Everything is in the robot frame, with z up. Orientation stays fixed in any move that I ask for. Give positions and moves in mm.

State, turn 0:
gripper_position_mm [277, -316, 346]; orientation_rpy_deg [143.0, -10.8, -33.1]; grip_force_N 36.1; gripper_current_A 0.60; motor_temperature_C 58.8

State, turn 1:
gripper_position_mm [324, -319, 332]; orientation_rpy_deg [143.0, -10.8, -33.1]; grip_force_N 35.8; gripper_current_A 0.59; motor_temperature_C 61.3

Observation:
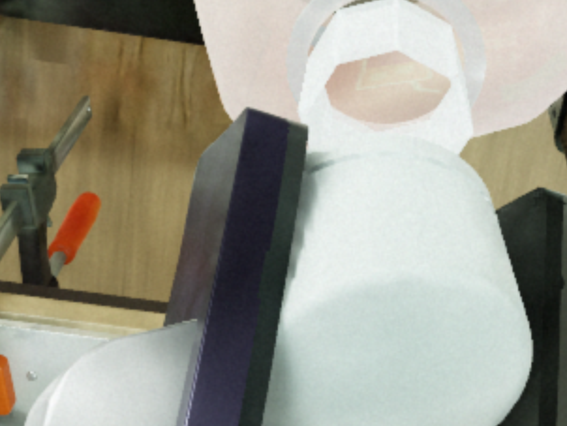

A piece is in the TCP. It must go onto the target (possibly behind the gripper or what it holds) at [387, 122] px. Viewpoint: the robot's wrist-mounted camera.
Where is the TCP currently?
[324, -319, 332]
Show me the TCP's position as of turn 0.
[277, -316, 346]
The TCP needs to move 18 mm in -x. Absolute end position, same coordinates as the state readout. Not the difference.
[306, -319, 332]
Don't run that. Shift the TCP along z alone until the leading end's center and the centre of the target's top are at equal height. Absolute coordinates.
[324, -319, 301]
